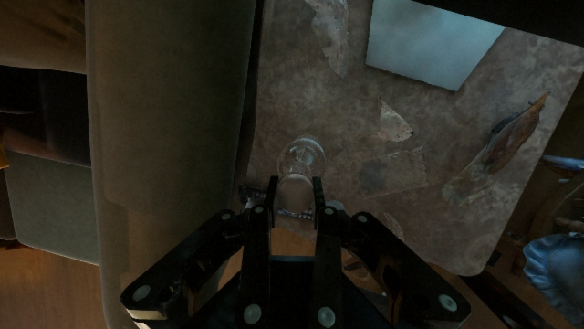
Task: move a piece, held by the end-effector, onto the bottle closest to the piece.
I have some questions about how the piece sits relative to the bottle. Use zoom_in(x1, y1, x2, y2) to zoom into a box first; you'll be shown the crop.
zoom_in(250, 120, 350, 220)
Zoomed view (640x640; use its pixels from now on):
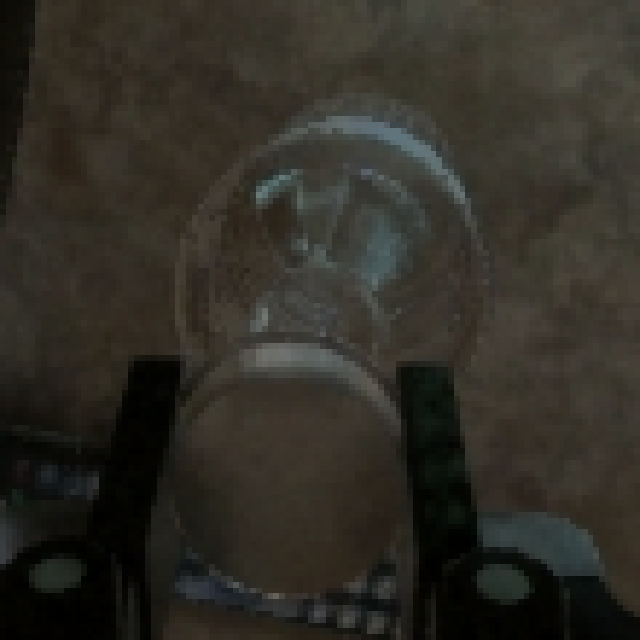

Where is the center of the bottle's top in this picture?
x=316, y=346

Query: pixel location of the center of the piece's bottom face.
x=291, y=445

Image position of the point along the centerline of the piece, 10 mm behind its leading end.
x=283, y=473

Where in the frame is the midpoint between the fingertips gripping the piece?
x=290, y=421

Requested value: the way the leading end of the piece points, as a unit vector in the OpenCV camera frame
[0.10, -0.20, 0.97]

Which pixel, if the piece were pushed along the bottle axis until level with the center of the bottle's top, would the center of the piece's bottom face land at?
x=322, y=322

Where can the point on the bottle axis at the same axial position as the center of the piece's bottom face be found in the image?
x=283, y=477

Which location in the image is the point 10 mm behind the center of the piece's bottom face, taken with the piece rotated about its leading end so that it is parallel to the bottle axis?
x=283, y=474

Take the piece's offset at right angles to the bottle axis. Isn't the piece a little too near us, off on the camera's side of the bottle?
Yes

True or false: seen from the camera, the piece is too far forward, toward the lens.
True
